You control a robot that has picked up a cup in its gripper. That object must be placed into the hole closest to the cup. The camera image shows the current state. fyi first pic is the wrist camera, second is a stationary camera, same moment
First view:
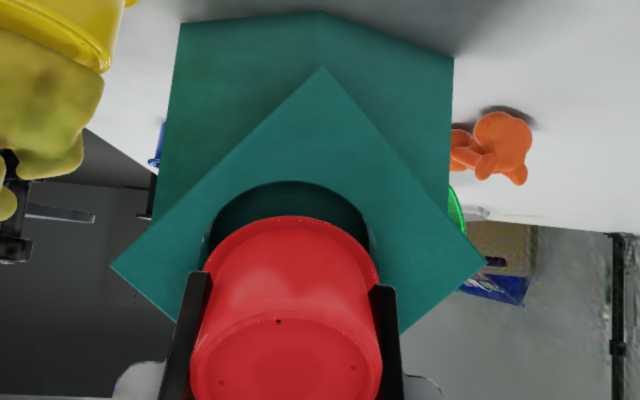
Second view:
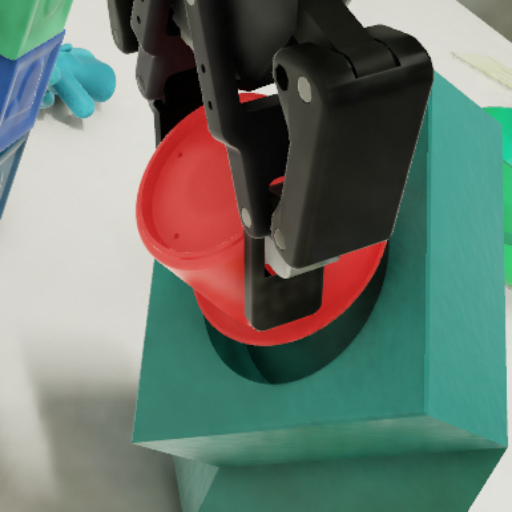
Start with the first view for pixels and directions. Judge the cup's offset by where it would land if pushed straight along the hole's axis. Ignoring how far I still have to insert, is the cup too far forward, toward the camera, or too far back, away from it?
It's too far back.
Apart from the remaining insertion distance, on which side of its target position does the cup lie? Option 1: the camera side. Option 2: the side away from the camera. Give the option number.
2
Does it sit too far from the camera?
Yes.
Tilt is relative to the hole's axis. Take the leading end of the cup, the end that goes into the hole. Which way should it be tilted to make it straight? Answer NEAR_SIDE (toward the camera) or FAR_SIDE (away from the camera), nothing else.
FAR_SIDE
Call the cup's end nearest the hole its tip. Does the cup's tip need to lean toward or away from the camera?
It needs to lean away from the camera.
